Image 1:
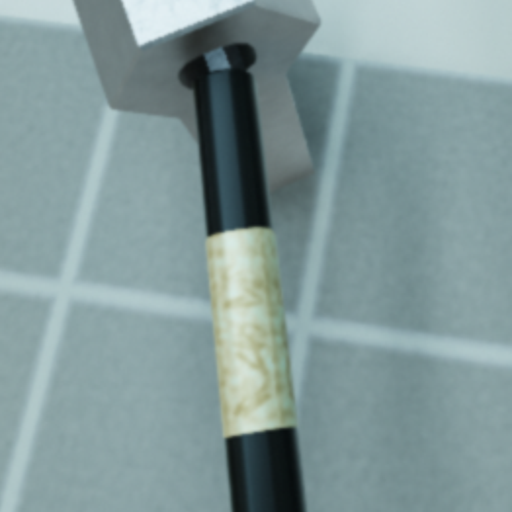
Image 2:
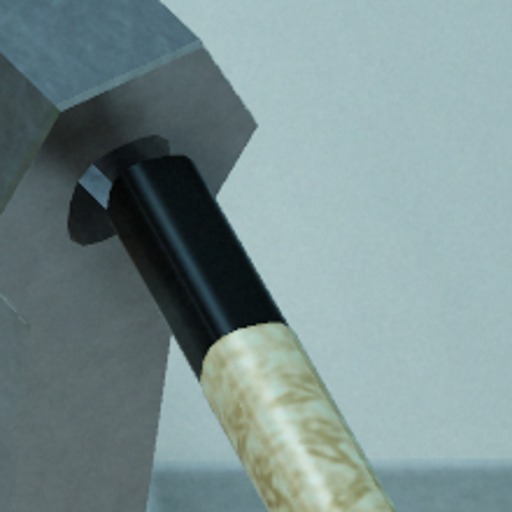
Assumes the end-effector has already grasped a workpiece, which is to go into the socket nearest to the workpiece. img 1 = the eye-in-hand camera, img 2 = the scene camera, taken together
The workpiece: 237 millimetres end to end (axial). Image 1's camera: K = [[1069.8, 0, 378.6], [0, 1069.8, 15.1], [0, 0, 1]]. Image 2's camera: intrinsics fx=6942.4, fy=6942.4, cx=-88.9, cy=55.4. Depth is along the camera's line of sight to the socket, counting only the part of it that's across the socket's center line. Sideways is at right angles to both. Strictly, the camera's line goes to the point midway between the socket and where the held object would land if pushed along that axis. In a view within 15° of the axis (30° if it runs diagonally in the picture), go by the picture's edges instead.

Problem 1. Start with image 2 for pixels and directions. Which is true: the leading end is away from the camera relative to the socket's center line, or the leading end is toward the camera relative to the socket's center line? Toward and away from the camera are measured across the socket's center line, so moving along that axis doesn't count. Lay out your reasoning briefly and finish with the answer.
Image 2: leading end at (148, 185), socket at (119, 190)
Image 1: leading end at (224, 77), socket at (218, 66)
Let g be the gap along the axis, d the offset away from image 2's camera, and s the offset downward in image 2
s ≈ -1.8 mm
In image 2 it looks 1.3 mm out along the axis: 0.84 g + 0.54 d = 1.3
In image 1 it looks 0.2 mm across the axis (right is positive): 0.6 d - 0.8 s = 0.2
Solving: g = 2.9 mm, d = -2.1 mm
Answer: Toward

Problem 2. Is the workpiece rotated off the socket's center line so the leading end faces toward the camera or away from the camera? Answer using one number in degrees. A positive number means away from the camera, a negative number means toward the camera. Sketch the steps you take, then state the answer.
If it were straight, the workpiece would be seen about 58° from end-on
It's seen about 51° from end-on
Its rear end leans 58 - 51 = 7° toward the camera, so its leading end points away from the camera
Answer: 7

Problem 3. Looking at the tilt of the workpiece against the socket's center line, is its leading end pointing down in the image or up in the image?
Up
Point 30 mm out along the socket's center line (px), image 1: (309, 298)
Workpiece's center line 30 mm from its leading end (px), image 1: (251, 339)
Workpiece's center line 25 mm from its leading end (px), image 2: (280, 418)
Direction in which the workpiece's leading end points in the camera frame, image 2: [-0.36, -0.67, 0.65]
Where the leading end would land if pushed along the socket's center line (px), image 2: (125, 162)
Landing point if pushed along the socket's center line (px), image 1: (216, 57)

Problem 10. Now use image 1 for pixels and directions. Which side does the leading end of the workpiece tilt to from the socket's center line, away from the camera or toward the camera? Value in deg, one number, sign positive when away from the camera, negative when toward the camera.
-2

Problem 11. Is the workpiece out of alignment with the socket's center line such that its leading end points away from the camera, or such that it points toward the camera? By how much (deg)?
Toward, 2 degrees
